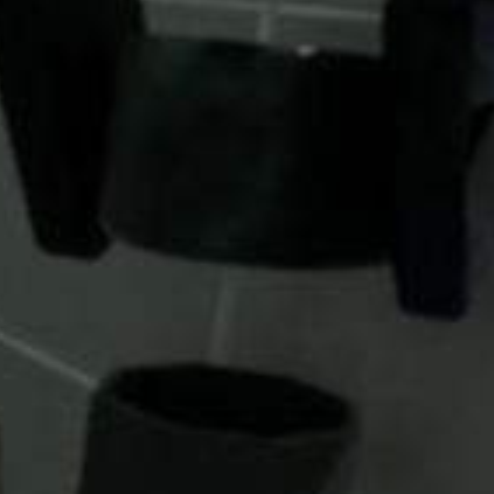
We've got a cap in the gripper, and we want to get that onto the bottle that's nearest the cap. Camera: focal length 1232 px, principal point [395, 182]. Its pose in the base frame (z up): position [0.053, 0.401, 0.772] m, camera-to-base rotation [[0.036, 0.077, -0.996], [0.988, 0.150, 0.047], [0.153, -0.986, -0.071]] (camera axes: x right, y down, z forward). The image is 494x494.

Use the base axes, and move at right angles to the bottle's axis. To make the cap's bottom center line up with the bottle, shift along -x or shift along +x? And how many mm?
+x, 4.1 mm

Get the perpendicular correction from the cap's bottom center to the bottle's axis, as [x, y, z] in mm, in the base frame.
[4.1, -0.3, 0.0]
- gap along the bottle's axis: 16.7 mm
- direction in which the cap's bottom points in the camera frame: [-0.10, 0.99, 0.06]

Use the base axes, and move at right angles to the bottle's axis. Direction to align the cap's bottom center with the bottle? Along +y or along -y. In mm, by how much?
-y, 0.3 mm
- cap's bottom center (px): [257, 248]

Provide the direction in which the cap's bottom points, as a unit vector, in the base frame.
[0.01, 0.05, -1.00]
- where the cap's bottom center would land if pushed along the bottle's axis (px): [237, 388]
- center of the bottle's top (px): [230, 397]

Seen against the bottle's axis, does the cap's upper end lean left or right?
left
